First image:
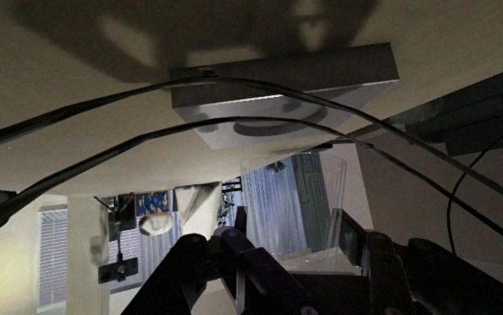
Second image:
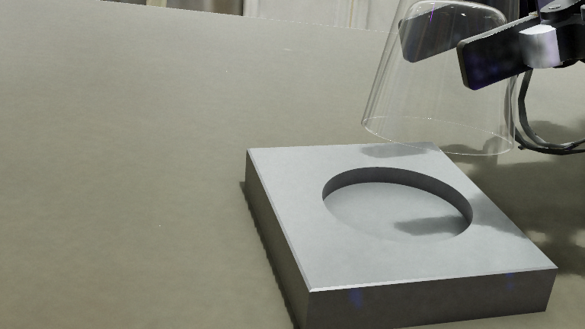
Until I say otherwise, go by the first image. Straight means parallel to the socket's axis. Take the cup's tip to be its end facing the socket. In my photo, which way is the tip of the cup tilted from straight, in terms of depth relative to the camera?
Away from the camera
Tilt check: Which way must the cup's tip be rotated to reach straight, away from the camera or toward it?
The tip must be rotated 6° toward the camera.
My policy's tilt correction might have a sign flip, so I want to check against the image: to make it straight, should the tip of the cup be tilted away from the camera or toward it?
The tip should be tilted toward the camera.
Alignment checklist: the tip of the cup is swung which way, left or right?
right
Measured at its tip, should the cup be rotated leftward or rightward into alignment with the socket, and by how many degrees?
Leftward, 9°
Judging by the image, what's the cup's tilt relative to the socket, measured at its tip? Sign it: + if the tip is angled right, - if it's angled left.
9°
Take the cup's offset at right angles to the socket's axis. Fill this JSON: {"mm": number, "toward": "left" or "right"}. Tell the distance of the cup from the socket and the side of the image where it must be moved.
{"mm": 3.3, "toward": "left"}
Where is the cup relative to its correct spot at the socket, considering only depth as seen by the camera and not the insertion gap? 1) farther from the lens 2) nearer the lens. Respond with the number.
2
